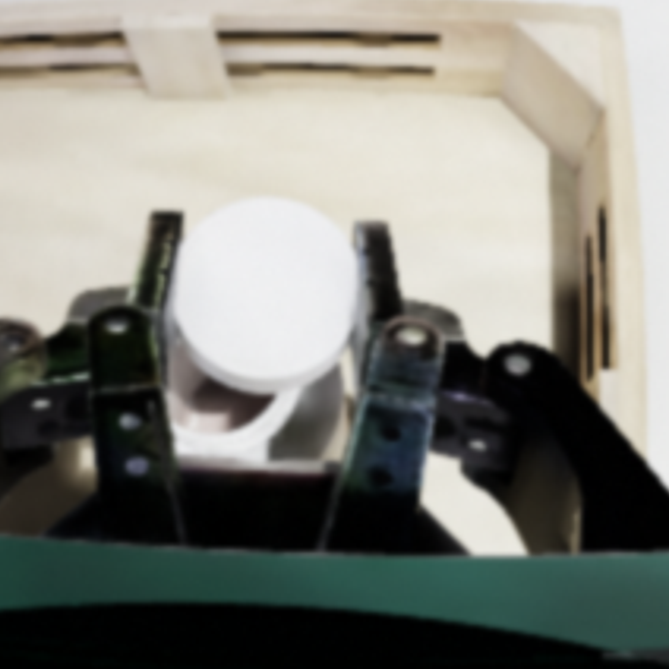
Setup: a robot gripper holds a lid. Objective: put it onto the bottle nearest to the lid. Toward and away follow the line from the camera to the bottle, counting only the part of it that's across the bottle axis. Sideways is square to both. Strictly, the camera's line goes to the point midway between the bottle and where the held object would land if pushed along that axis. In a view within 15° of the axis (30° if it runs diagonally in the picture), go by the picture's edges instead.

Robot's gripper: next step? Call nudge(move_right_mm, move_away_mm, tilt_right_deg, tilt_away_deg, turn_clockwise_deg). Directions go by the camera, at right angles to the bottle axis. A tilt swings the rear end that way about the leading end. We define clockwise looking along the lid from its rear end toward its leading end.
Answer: nudge(-16.3, -4.0, -7, 4, 0)

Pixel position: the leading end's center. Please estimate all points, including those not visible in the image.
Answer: (265, 302)

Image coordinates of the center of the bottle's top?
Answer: (214, 364)

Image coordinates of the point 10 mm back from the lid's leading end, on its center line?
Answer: (266, 286)

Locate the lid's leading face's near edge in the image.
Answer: (308, 383)

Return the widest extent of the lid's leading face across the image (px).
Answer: 187 px

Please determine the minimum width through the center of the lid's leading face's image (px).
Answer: 176 px

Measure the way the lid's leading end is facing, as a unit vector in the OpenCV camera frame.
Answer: [0.02, 0.32, 0.95]

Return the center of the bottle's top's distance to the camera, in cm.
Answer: 20.2 cm

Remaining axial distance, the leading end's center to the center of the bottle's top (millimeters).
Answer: 9.7 mm

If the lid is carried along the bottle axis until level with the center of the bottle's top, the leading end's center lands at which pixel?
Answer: (271, 315)

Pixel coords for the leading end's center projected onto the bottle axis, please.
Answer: (206, 353)
